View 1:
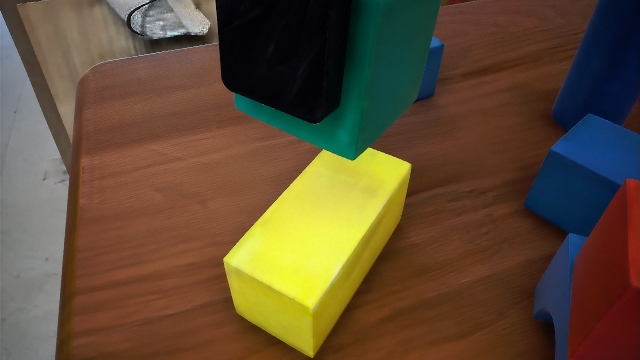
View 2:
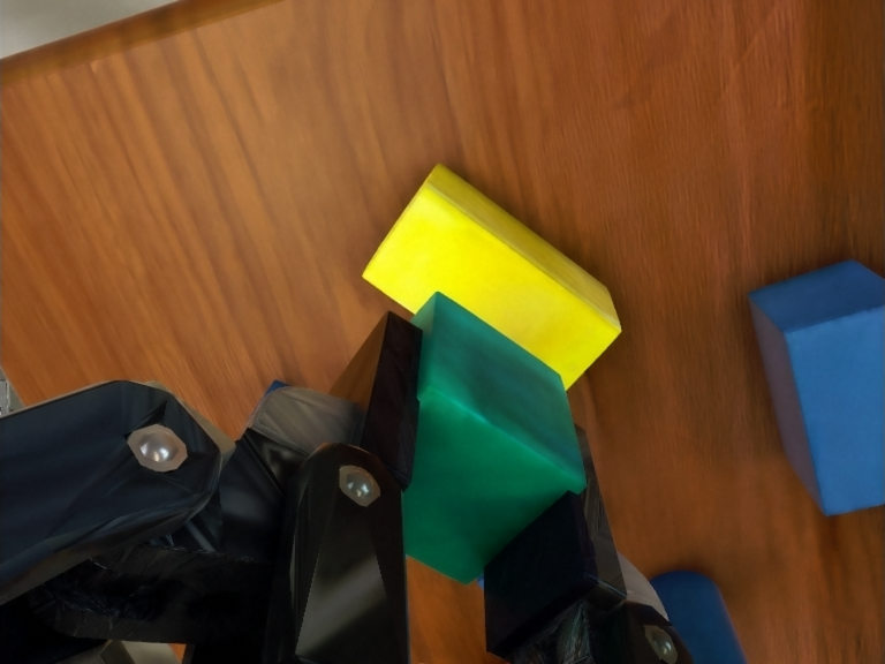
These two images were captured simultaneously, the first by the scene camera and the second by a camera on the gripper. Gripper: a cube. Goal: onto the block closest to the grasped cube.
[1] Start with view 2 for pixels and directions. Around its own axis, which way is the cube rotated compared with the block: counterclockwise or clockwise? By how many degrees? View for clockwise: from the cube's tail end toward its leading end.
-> 2° clockwise

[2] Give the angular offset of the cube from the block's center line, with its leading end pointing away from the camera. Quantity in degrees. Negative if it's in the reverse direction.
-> -4

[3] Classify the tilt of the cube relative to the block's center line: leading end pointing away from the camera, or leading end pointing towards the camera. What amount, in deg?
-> 4° towards

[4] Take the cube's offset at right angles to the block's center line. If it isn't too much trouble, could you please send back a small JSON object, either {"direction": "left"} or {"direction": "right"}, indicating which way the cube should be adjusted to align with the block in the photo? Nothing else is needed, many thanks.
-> {"direction": "right"}

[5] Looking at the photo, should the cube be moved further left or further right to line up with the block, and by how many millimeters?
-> Further right, 6.6 mm

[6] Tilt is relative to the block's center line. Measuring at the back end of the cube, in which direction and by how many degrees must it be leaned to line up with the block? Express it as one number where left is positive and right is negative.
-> +4°

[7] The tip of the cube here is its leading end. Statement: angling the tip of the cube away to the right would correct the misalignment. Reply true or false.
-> true
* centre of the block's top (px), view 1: (326, 206)
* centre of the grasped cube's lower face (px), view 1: (329, 104)
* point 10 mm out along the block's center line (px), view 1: (326, 181)
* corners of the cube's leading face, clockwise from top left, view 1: (233, 109), (312, 60), (418, 99), (353, 164)
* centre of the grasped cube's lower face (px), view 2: (453, 384)
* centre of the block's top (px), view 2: (492, 304)
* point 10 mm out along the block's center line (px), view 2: (491, 321)
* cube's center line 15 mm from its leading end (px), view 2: (452, 434)
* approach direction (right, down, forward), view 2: [0.09, -0.42, 0.90]
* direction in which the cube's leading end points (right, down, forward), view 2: [0.03, -0.50, 0.87]
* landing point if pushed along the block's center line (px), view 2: (465, 303)
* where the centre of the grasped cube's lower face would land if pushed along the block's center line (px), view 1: (328, 223)

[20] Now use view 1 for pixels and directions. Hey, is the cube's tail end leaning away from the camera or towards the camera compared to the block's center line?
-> away

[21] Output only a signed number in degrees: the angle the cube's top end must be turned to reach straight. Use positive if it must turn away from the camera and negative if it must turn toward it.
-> -4
